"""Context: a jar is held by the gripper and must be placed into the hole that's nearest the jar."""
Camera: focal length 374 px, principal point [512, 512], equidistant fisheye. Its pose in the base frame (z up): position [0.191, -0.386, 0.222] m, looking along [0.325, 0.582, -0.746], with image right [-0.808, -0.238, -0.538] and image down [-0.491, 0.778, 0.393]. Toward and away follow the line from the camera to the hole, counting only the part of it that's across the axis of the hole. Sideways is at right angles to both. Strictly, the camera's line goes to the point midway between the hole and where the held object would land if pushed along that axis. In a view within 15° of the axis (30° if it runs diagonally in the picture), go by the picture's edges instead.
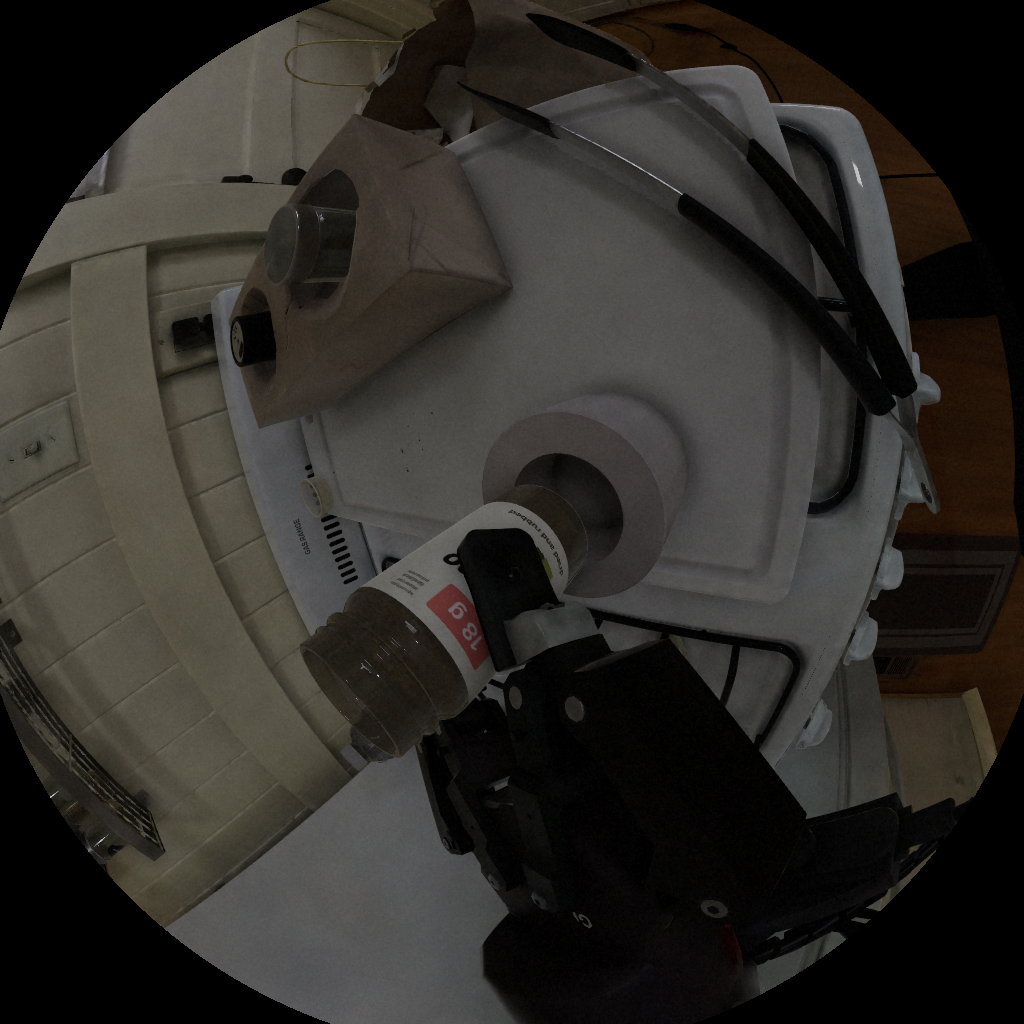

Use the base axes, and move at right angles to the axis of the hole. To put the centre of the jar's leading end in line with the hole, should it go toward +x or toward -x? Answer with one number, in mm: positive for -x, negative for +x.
6.1
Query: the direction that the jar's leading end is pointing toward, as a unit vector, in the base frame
[0.01, 0.00, -1.00]
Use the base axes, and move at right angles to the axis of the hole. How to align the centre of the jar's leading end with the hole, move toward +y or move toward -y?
-y
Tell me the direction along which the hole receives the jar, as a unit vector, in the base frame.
[0.00, 0.00, -1.00]
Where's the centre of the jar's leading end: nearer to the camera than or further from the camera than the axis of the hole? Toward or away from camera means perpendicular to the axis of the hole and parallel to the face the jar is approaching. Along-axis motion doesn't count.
further
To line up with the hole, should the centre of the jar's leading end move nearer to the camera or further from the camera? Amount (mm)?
nearer, 15.3 mm
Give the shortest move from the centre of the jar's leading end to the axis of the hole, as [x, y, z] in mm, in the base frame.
[-6.1, -14.1, 0.0]
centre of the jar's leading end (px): [539, 533]
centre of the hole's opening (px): [564, 512]
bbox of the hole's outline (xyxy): [512, 453, 622, 565]
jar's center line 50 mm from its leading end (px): [465, 600]
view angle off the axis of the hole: 36°
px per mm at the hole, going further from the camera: 2.1
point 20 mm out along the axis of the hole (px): [540, 535]
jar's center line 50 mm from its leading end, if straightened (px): [464, 600]
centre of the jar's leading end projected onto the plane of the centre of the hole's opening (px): [541, 531]
